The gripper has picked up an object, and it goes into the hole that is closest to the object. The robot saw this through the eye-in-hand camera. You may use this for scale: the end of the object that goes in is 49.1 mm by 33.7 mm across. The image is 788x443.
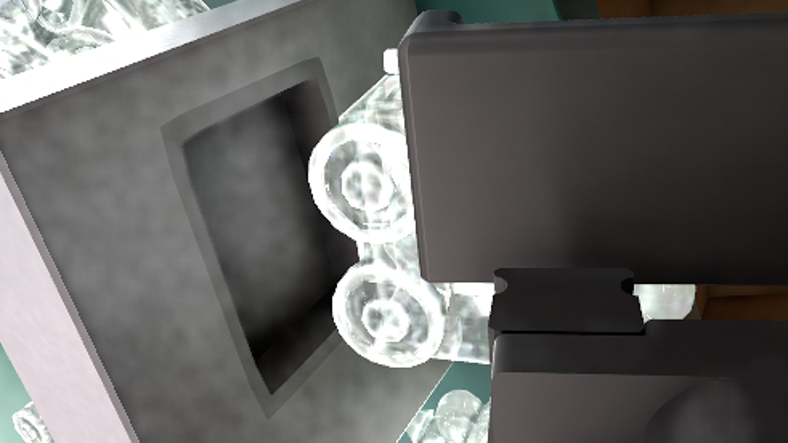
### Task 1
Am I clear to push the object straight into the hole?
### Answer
Not yet. Tilt the object's tail end 3° toward the bottom of the picture and 16° nearer to the camera, pivoting on its leading end. Shift the object 4.9 mm toward the bottom of the picture and 6.0 mm nearer to the camera. Then guide it straight in.

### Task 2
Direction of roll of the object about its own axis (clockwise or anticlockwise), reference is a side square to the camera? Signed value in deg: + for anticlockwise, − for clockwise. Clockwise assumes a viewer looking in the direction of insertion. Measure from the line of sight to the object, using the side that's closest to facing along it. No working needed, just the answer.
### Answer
29
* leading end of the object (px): (351, 210)
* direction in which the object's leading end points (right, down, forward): [-0.98, -0.02, 0.21]
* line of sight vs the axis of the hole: 49°
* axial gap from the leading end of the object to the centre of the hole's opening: 8.9 mm
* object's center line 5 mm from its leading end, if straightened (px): (372, 212)
